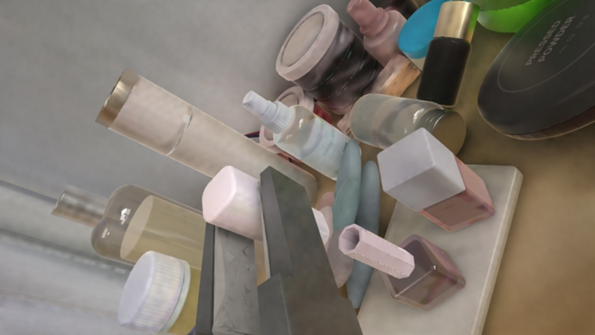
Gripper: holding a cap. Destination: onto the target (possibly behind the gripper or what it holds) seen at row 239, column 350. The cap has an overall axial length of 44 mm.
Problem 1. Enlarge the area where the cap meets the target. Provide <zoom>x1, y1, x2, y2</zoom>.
<zoom>190, 90, 430, 330</zoom>
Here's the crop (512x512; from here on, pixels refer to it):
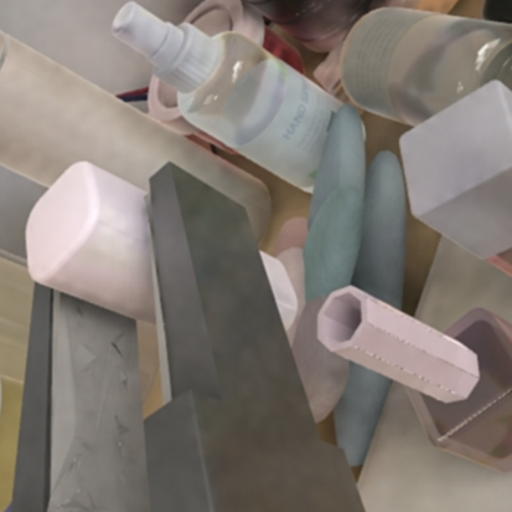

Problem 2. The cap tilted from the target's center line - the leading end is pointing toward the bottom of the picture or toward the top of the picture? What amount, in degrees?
0°

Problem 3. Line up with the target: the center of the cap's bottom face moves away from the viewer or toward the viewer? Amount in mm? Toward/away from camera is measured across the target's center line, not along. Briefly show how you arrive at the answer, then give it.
Leading end at (259, 308), target at (341, 318)
Gap along the axis ≈ 27.6 mm
Pushed straight on, it lands at (360, 354)
Its miss has a component of 31.7 px toward the viewer
Scale that way ≈ 3.6 px/mm
Offset = 31.7 / 3.6 = 8.8 mm
Answer: 8.8 mm away

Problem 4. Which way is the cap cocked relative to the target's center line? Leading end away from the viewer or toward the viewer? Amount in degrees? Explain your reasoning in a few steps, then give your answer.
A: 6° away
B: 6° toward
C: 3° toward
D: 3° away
Leading end at (259, 308)
30 mm back along its center line: (129, 250)
If it were straight, that would be at (121, 245)
The difference has a component of 8.4 px toward the viewer
At about 2.92 px/mm, that's 8.4 / 2.92 = 2.9 mm
Its tail end leans asin(2.9 / 30) = 6° that way, so its leading end points away from the viewer
Answer: A

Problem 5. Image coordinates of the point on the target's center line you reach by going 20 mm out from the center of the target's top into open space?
(272, 285)

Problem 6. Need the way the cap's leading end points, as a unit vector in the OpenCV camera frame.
[0.69, 0.41, 0.59]

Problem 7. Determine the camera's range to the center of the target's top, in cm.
15.9 cm
